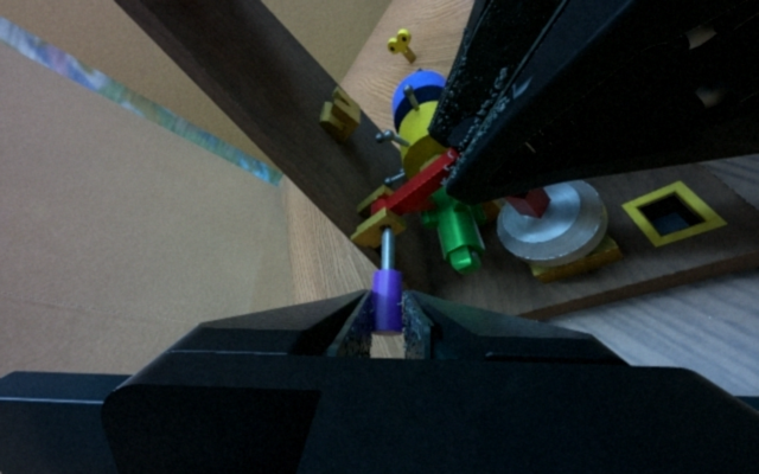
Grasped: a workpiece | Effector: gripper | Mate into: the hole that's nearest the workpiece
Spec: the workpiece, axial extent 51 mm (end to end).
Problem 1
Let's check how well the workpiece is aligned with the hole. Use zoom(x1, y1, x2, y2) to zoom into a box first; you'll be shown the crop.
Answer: zoom(310, 180, 430, 300)
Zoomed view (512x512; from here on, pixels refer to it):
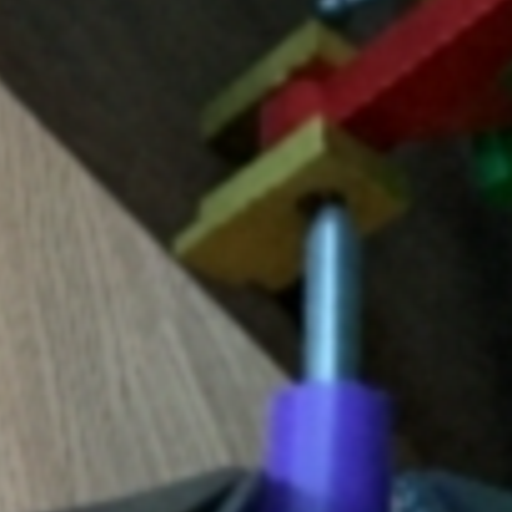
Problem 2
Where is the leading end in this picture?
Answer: (334, 211)
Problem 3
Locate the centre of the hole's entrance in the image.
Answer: (321, 211)
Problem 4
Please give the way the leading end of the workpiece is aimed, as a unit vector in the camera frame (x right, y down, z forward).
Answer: [0.03, -0.86, 0.51]
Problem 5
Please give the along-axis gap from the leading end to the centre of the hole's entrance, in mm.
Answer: 1.8 mm
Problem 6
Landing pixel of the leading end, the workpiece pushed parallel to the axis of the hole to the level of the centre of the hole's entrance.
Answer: (333, 199)
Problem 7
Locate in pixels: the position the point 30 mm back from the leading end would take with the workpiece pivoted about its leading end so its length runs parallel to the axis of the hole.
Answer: (350, 436)
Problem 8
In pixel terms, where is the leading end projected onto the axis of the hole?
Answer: (322, 222)
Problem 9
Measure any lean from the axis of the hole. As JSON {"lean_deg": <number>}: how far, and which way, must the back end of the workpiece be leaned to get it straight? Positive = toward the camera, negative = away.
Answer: {"lean_deg": 6}
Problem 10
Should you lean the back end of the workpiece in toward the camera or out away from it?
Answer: toward
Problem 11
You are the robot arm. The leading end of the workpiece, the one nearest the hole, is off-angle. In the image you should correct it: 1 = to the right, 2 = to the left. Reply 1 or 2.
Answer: 2
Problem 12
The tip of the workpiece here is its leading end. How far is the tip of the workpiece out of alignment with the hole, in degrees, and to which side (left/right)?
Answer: 4 degrees, right
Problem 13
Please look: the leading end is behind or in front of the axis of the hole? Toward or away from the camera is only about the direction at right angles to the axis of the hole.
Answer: in front
